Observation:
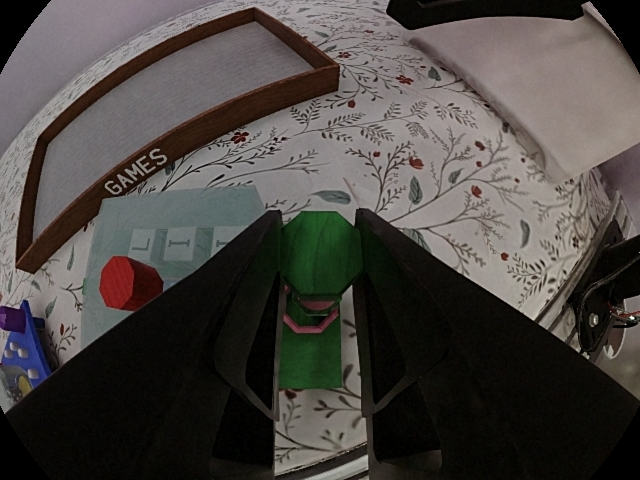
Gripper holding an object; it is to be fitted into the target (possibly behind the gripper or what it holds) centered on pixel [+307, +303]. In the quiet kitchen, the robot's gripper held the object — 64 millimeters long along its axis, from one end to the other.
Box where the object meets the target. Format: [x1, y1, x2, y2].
[250, 220, 400, 370]
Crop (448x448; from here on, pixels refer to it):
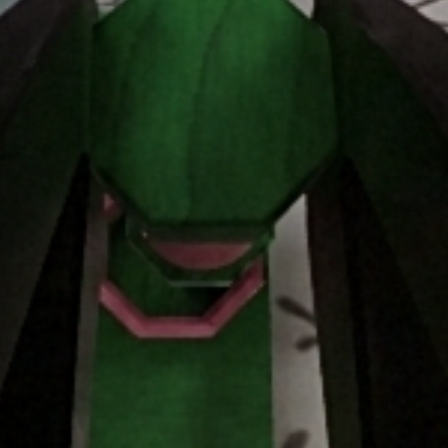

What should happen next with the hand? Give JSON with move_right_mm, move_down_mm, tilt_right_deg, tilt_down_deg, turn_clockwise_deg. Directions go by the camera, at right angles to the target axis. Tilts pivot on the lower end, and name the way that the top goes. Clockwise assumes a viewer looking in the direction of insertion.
{"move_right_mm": -5.0, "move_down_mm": 3.9, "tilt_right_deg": 0, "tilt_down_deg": 4, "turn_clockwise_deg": 0}
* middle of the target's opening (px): (172, 248)
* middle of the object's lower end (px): (200, 220)
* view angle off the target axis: 4 degrees
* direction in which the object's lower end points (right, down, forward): [-0.02, 0.37, 0.93]

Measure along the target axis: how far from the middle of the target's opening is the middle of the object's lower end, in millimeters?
Hard to tell when looking along the axis: about 7 to 21 mm. A look from the side would help.
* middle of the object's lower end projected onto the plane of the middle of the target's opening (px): (200, 227)
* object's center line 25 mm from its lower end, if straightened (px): (200, 200)
